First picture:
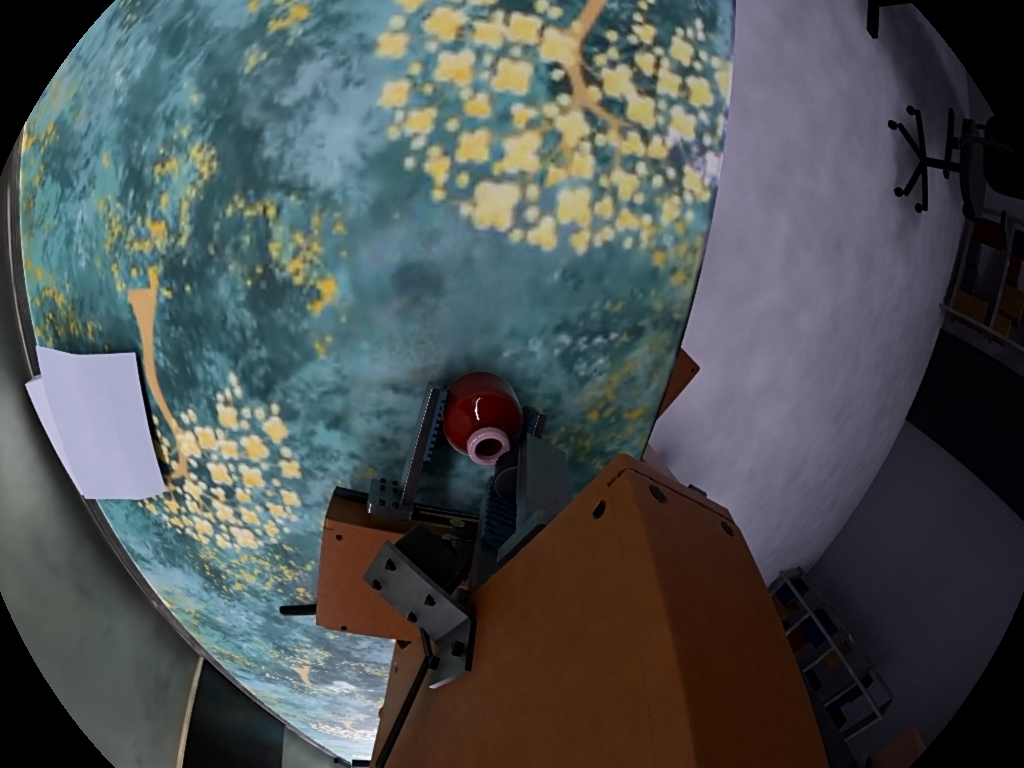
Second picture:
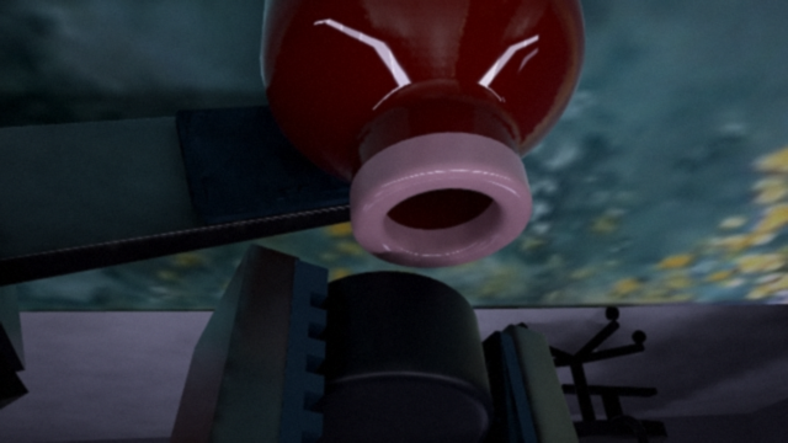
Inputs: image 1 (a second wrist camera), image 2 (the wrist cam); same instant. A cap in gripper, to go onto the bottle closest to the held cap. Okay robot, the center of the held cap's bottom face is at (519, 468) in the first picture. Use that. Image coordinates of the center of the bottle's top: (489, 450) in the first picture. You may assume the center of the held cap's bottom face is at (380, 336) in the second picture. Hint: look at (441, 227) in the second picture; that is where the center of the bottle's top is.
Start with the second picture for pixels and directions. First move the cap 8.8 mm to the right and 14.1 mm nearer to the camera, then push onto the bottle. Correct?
No. Swing the cap's tail end 16° further from the camera, pivoting on its leading end. Then make that move, and push it straight on.
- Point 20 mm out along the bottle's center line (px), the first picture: (495, 475)
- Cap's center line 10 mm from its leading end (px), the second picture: (385, 403)
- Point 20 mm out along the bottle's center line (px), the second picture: (463, 395)
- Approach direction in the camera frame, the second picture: [-0.07, -0.84, 0.54]
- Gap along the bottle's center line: 7.5 mm
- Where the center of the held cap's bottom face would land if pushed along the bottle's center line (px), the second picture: (378, 285)
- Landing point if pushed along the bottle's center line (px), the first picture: (516, 460)
